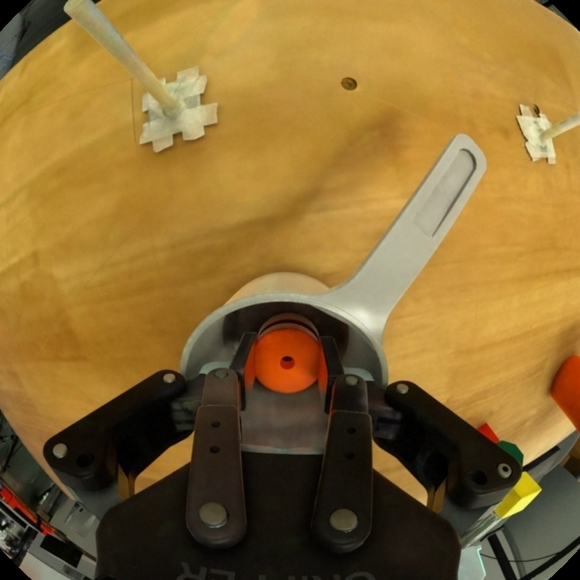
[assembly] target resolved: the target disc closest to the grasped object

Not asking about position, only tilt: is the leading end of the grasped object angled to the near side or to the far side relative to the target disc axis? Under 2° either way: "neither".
Far side
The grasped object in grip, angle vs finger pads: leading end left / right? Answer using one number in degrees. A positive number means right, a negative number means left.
-1
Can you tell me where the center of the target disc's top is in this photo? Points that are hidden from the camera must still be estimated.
(288, 349)
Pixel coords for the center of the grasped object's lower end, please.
(287, 355)
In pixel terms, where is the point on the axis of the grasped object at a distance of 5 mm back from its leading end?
(287, 358)
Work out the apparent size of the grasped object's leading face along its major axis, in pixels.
69
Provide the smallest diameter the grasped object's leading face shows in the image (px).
61
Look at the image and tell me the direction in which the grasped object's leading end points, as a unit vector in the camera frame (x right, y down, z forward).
[0.00, -0.16, 0.99]
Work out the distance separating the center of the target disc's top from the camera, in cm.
15.0 cm
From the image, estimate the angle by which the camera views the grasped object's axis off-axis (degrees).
23
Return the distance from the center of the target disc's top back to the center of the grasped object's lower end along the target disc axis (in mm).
6
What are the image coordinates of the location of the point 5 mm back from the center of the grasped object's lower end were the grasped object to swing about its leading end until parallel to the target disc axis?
(287, 359)
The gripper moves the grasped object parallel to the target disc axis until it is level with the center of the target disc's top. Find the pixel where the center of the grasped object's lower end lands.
(287, 349)
